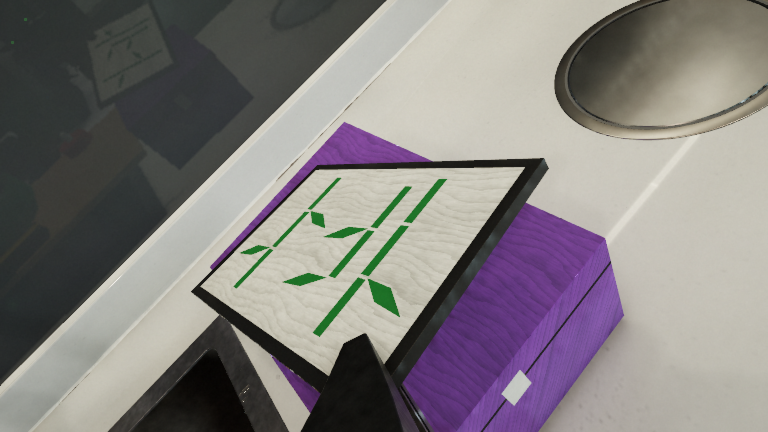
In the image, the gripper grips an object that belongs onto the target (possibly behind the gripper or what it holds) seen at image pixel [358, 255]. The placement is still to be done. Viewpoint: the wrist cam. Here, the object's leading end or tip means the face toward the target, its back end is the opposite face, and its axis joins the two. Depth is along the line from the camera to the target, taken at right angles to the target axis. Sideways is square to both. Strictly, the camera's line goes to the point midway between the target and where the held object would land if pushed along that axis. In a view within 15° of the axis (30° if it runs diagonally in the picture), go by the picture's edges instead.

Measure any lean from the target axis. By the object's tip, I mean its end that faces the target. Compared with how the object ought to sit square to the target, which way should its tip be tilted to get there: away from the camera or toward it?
Away from the camera
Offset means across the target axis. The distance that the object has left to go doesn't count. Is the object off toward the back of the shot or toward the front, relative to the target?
Toward the front
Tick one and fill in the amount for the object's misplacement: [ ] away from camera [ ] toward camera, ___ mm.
Toward camera, 17 mm
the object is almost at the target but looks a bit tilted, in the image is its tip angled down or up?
its tip is angled down.
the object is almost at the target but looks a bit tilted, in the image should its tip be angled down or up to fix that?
its tip should be angled up.
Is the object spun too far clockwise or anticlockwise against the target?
anticlockwise
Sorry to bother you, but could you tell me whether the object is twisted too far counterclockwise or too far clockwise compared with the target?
Counterclockwise
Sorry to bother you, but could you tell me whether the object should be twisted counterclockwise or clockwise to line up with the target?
Clockwise
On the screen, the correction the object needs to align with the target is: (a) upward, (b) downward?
(a) upward
